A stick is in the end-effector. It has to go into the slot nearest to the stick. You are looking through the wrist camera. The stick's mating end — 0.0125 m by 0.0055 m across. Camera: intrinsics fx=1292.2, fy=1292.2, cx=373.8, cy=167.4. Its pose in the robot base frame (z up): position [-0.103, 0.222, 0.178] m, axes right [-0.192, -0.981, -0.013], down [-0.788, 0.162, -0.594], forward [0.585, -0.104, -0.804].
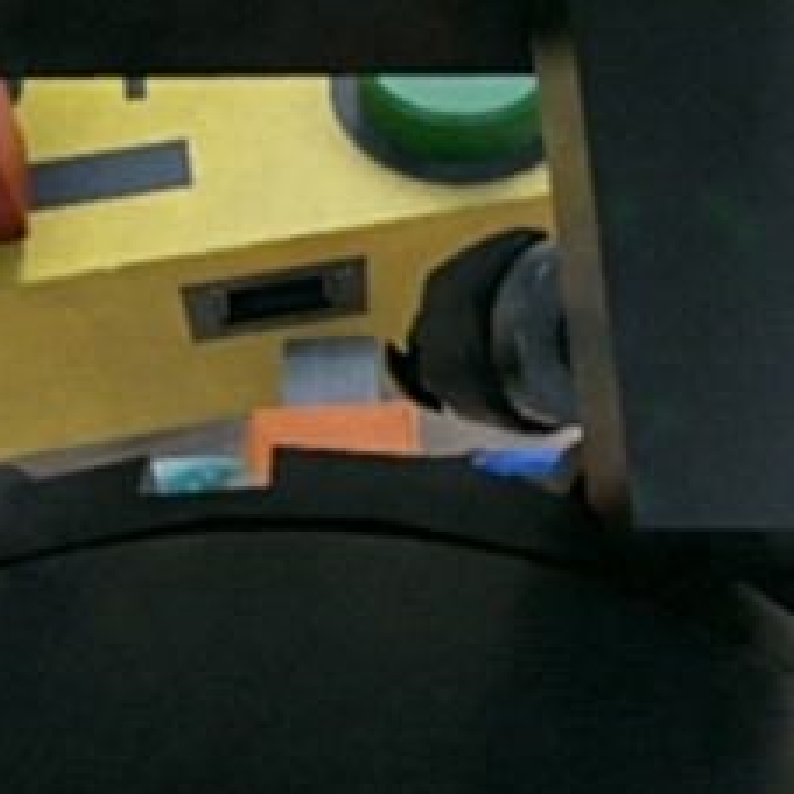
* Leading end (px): [330, 348]
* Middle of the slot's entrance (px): [277, 300]
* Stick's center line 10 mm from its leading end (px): [331, 403]
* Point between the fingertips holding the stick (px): [337, 535]
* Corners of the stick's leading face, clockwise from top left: [281, 334], [377, 329], [379, 361], [284, 366]
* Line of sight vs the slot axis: 59°
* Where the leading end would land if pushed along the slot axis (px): [323, 309]
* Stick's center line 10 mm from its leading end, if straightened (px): [344, 417]
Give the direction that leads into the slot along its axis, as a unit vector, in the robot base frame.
[1.00, 0.00, 0.00]
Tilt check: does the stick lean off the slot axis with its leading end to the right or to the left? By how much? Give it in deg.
7° right
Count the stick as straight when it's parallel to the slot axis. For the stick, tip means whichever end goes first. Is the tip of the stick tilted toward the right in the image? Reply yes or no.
yes
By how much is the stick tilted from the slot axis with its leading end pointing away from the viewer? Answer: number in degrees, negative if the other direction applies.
19
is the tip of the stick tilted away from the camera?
yes
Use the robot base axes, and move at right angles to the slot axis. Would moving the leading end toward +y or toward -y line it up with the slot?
+y
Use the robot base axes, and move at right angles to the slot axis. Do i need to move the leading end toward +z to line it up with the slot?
Yes
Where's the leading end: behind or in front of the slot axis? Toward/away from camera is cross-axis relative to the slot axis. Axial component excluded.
Behind
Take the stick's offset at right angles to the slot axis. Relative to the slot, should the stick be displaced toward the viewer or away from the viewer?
Toward the viewer
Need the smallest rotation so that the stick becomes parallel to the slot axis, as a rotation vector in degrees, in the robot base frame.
[0, -19, 8]
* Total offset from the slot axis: 7.3 mm
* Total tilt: 20°
